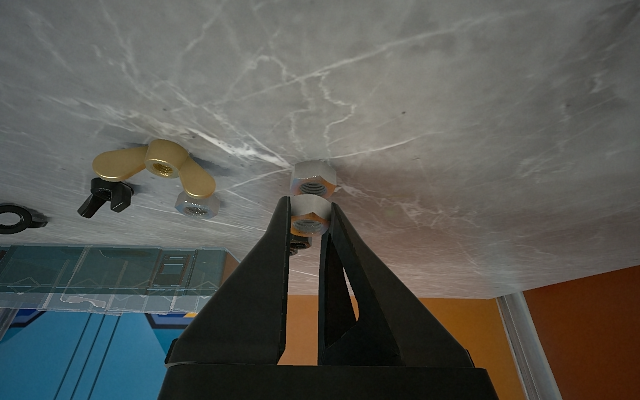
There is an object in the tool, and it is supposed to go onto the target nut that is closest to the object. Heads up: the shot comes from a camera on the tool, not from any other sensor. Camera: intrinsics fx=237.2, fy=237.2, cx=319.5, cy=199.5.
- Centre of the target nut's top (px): (312, 190)
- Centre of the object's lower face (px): (308, 206)
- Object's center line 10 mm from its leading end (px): (307, 223)
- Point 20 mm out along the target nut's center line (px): (311, 224)
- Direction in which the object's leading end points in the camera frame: [0.02, -0.84, 0.55]
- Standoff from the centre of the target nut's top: 11.1 mm
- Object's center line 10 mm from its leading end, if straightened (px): (307, 224)
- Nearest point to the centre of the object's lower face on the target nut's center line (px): (311, 208)
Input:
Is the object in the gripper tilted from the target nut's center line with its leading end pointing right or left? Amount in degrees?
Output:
0°
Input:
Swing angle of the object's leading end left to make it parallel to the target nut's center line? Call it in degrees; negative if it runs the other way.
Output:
0
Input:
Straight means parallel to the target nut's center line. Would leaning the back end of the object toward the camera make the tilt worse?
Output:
Yes
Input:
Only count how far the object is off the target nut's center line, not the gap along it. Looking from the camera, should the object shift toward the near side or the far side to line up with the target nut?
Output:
Far side
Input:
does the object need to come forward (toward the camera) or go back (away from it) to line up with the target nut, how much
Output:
back, 2.4 mm
